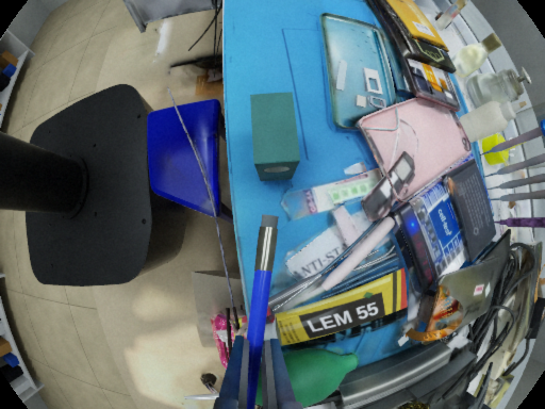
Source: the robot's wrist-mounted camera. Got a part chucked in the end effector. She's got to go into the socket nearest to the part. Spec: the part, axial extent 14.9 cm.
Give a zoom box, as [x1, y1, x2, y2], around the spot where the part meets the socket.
[180, 110, 340, 270]
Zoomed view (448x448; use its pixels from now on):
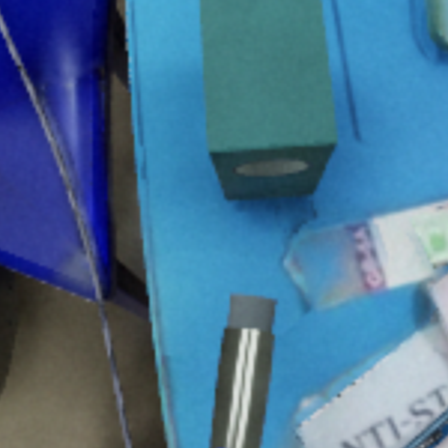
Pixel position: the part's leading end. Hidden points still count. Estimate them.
[253, 297]
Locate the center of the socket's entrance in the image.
[272, 168]
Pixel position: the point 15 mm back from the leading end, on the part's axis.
[243, 381]
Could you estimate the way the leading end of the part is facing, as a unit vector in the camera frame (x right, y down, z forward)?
[0.12, -0.98, 0.18]
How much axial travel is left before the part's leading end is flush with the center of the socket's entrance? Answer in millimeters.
27 mm
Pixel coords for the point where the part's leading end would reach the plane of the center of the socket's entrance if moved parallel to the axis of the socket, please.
[243, 149]
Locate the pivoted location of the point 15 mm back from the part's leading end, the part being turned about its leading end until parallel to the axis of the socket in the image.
[260, 381]
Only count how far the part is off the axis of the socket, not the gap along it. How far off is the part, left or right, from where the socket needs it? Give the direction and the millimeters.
5 mm left
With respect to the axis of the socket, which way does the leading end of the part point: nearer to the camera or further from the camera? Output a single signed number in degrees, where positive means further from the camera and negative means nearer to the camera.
7.1
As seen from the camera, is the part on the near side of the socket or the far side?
near
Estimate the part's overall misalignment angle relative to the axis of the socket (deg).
13.1
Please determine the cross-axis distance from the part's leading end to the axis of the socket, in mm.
18
